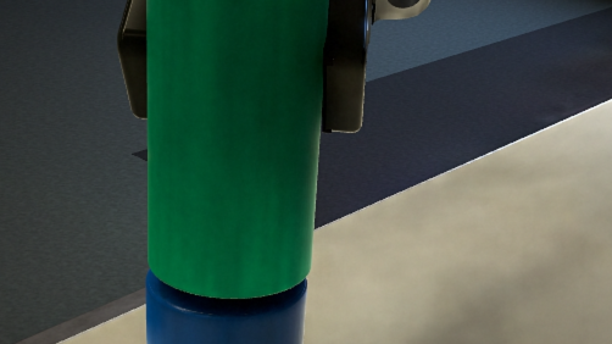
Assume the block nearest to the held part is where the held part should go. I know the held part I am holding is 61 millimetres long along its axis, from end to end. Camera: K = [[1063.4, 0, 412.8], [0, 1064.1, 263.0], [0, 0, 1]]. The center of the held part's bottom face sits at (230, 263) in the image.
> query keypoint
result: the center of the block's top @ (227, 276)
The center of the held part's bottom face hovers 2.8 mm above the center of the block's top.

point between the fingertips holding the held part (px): (237, 91)
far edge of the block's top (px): (228, 239)
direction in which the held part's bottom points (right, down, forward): [-0.10, 0.90, 0.42]
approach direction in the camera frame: [-0.10, 0.88, 0.46]
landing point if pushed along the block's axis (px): (230, 277)
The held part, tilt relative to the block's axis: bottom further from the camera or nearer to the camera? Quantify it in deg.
3° nearer
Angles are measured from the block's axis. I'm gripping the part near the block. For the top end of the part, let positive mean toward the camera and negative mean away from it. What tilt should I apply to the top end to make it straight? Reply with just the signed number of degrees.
3
